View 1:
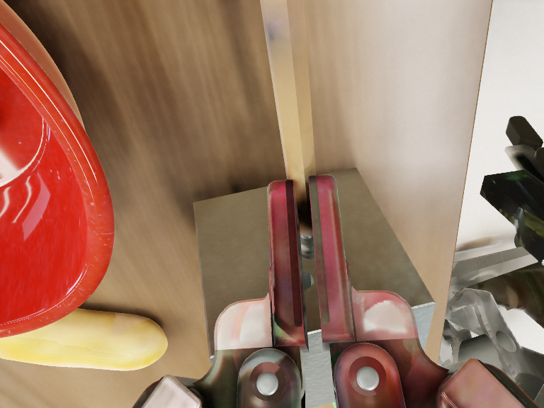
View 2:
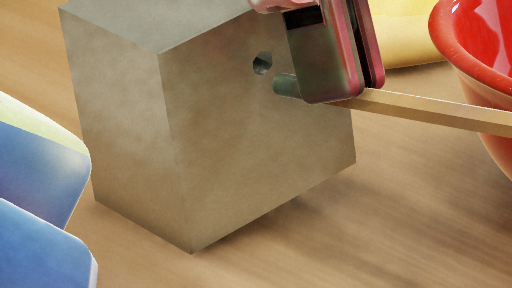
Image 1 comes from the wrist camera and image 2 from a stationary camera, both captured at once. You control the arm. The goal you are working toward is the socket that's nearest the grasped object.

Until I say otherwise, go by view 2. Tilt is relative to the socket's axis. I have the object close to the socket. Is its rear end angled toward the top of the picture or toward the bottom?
Top
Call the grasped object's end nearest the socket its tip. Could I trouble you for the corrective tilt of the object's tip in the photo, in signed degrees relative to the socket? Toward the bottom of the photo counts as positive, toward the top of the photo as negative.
-10°
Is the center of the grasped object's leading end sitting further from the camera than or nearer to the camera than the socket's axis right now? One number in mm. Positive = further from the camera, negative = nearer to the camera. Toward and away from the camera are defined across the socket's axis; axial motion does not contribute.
-1.7
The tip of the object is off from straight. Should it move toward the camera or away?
toward
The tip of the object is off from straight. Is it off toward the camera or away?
away
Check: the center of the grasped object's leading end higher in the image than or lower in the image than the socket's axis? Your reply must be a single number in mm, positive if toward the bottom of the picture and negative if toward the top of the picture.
3.6
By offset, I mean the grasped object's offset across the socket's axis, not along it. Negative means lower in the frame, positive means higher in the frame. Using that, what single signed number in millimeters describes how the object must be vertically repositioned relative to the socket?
+3.6 mm
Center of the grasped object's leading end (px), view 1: (309, 250)
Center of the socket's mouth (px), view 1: (301, 280)
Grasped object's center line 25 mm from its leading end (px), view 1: (303, 200)
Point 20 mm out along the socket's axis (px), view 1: (297, 237)
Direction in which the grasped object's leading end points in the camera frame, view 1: [0.12, 0.60, 0.79]
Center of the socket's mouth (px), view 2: (262, 63)
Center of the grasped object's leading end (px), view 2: (279, 84)
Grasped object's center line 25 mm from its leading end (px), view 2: (337, 94)
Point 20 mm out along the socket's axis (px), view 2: (307, 83)
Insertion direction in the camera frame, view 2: [-0.64, -0.31, 0.70]
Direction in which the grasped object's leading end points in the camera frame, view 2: [-0.65, -0.14, 0.75]
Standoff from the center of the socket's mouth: 11.6 mm
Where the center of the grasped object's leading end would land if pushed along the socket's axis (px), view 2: (253, 72)
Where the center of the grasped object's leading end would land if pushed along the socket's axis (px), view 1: (311, 274)
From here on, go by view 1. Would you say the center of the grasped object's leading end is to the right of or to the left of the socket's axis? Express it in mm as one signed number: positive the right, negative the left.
3.3
